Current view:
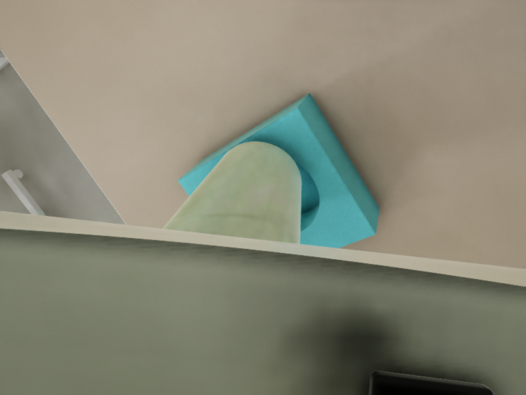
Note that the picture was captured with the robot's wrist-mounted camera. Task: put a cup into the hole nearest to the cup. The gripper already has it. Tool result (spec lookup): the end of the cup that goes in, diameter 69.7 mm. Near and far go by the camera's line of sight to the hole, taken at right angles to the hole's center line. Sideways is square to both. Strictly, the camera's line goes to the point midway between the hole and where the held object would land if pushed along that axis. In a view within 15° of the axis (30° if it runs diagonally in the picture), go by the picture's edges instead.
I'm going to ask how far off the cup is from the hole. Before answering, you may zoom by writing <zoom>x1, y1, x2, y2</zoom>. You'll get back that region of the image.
<zoom>180, 70, 390, 280</zoom>
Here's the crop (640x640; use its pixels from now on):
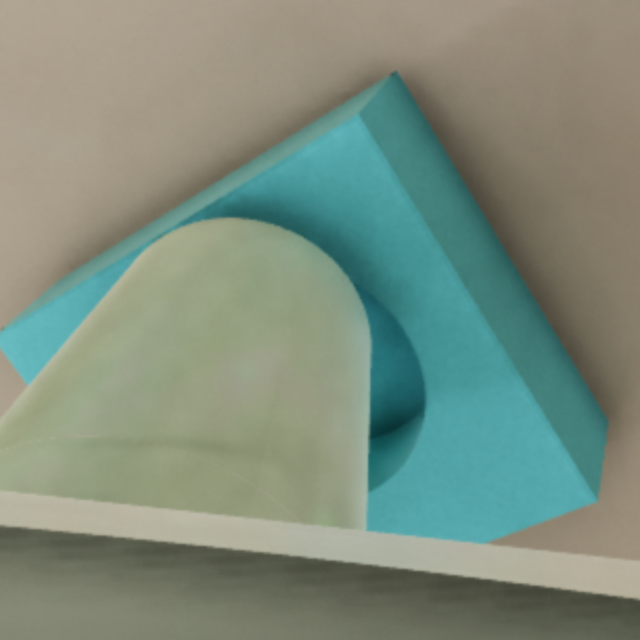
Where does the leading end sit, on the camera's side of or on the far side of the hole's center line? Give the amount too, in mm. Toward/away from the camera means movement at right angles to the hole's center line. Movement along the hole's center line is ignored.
12 mm to the camera's side
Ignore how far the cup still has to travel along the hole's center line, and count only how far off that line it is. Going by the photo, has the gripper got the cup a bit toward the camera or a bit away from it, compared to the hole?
A bit toward the camera, 12 mm.
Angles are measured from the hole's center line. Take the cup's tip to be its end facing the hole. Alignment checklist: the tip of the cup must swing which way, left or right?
right
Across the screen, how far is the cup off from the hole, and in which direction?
17 mm to the left
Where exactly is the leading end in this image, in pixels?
(241, 336)
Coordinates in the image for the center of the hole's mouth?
(288, 387)
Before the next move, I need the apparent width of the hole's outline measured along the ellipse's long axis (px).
276
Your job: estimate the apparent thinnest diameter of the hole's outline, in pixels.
233
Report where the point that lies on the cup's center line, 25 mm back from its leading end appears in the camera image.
(222, 386)
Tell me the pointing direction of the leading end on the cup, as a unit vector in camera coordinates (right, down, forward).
[0.17, -0.50, 0.85]
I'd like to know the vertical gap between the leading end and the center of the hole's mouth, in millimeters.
12
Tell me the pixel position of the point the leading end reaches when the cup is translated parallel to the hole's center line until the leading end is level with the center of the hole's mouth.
(255, 317)
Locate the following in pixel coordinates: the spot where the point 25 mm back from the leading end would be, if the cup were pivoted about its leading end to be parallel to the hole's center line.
(207, 381)
